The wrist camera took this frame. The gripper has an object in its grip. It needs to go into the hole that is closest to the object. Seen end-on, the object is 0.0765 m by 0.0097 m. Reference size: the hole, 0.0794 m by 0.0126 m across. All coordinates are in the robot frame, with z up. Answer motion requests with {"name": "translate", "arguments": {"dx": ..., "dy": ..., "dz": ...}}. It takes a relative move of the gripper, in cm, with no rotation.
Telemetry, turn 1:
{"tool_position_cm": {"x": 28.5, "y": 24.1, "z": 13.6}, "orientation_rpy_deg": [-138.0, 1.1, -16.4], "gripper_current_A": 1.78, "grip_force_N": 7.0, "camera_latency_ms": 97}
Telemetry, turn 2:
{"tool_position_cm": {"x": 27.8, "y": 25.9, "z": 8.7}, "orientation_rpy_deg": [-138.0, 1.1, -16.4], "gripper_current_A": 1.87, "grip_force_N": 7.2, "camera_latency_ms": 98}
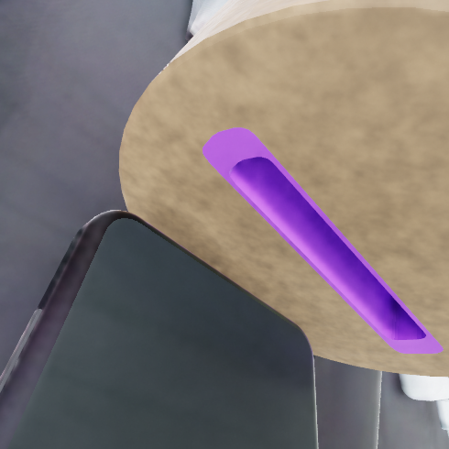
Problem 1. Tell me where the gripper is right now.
{"x": 27.8, "y": 25.9, "z": 8.7}

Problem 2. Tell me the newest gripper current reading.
1.87 A
